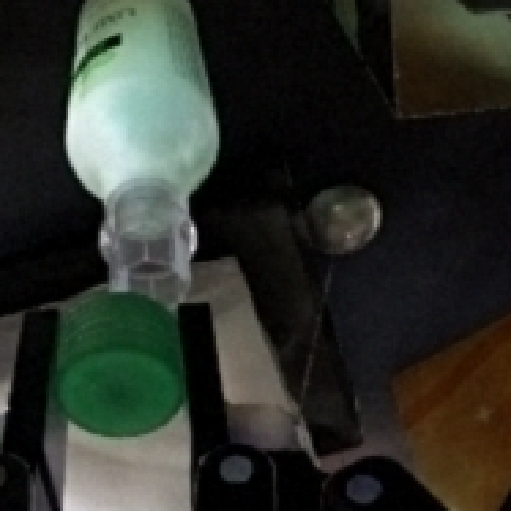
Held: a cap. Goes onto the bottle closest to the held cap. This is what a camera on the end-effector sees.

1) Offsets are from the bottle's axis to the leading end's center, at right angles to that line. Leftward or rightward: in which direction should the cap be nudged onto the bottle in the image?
Rightward
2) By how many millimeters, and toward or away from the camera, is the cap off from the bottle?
12.9 mm toward the camera.
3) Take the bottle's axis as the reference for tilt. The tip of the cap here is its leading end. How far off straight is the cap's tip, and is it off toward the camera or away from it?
9.4°, away from the camera
